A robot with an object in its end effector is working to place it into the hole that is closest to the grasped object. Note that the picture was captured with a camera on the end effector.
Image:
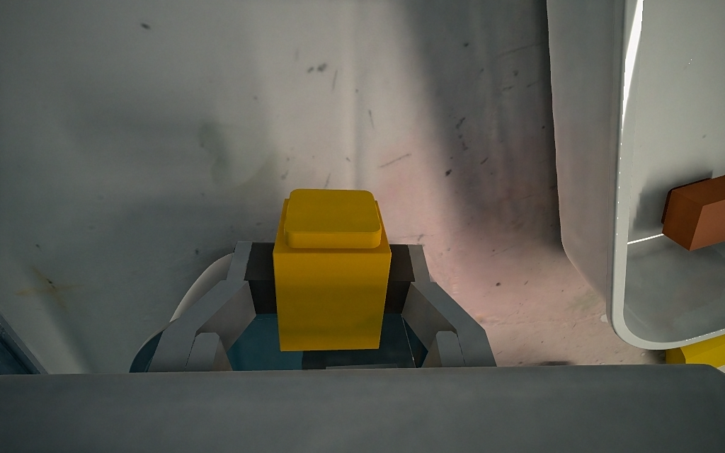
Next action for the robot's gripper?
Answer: Move the object 15.7 mm right and 1.9 mm to the near side. Then push it straight in.
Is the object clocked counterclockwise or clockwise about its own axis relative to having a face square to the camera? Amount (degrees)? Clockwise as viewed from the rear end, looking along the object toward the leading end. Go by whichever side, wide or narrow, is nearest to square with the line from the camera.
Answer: counterclockwise, 1.8 deg
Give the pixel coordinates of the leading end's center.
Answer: (329, 314)
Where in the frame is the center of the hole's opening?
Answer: (365, 398)
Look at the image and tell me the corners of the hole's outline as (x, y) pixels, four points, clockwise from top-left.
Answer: (326, 366), (396, 363), (412, 434), (327, 441)
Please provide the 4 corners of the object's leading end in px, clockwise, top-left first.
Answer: (288, 285), (368, 284), (378, 348), (280, 351)
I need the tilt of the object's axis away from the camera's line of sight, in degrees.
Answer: 44.6 deg
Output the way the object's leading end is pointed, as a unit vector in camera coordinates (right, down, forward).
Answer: [-0.07, 0.85, 0.52]
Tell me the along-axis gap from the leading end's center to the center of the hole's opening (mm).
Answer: 45.8 mm
